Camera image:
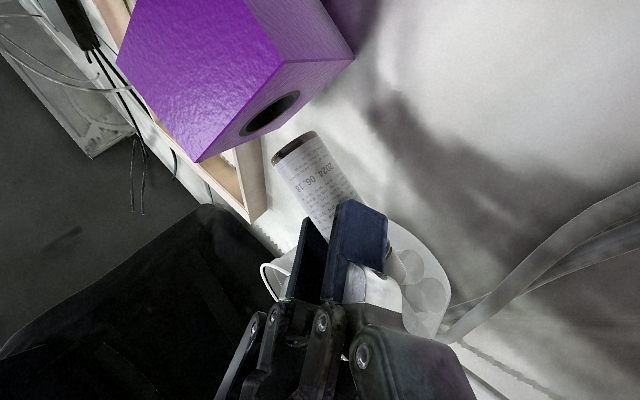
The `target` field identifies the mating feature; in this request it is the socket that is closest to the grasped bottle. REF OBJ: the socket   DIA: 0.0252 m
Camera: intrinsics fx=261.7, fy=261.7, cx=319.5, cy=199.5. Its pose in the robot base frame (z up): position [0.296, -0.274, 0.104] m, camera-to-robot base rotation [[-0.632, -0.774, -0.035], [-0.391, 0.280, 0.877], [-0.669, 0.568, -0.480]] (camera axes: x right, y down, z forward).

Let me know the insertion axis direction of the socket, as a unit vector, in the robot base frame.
[0.99, -0.13, 0.00]
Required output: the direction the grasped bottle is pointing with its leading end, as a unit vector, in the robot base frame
[0.99, -0.10, -0.03]
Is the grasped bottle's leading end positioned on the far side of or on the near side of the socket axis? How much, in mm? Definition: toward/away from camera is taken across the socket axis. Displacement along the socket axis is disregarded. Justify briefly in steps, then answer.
Leading end at (291, 144), socket at (270, 114)
Gap along the axis ≈ 14.9 mm
Pushed straight in, it lands at (270, 115)
Its miss has a component of 1.3 px to the far side
Scale that way ≈ 0.53 px/mm
Offset = 1.3 / 0.53 = 2.5 mm
Answer: far side, 2.5 mm
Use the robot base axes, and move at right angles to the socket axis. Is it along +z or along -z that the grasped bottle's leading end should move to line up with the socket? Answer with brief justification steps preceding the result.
Move right ≈ 0.0 mm, along [-0.07, -0.51, -0.86]
Move to the far side ≈ -2.5 mm, along [0.11, 0.85, -0.51]
z: 0.0 × -0.86 + -2.5 × -0.51 = 1.3 mm
Answer: +z
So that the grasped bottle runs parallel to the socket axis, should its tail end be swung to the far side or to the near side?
far side
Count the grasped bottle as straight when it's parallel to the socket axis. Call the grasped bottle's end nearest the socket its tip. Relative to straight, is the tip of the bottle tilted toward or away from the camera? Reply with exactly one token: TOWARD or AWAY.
AWAY
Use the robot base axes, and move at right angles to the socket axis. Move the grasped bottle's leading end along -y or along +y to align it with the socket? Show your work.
Move right ≈ 0.0 mm, along [-0.07, -0.51, -0.86]
Move to the far side ≈ -2.5 mm, along [0.11, 0.85, -0.51]
y: 0.0 × -0.51 + -2.5 × 0.85 = -2.1 mm
Answer: -y
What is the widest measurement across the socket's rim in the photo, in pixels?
61 px
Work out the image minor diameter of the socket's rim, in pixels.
14 px
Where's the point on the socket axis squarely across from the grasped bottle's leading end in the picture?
(291, 144)
